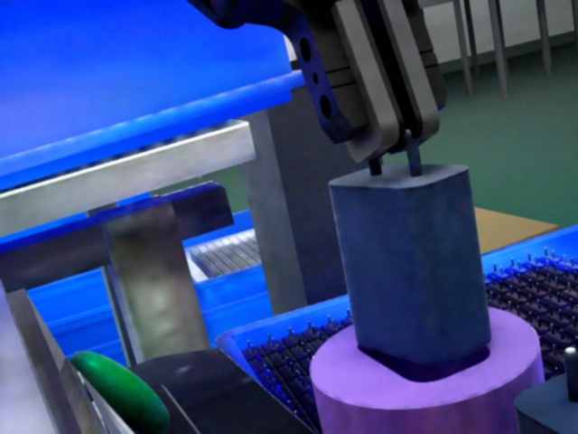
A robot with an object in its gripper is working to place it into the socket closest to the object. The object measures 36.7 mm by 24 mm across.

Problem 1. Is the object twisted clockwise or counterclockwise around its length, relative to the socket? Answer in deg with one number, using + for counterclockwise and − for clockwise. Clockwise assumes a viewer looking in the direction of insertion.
14
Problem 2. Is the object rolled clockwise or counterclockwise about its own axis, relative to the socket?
Counterclockwise
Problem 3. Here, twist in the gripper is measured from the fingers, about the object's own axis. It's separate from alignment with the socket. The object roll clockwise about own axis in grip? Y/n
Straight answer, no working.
No
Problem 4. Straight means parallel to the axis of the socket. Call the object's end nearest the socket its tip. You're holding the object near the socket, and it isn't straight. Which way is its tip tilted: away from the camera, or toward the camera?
toward
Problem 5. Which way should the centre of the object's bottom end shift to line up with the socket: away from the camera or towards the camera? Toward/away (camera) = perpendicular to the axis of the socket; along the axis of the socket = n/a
Towards
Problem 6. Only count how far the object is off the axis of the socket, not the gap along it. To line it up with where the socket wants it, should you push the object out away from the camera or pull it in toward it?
Pull in
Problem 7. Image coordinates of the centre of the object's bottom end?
(422, 341)
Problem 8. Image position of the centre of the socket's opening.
(420, 348)
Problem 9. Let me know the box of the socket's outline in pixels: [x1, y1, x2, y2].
[357, 319, 489, 382]
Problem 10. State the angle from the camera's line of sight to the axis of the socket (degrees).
65°
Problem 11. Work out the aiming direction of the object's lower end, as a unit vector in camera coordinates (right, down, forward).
[0.18, 0.96, 0.22]
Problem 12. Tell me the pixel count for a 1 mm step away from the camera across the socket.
1.6
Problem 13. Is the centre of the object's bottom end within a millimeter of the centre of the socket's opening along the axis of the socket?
Yes
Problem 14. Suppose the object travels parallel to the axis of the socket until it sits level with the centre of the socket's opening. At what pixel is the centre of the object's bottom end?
(422, 343)
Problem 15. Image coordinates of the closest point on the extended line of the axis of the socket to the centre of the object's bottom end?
(420, 346)
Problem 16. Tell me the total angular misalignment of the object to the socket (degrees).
2°
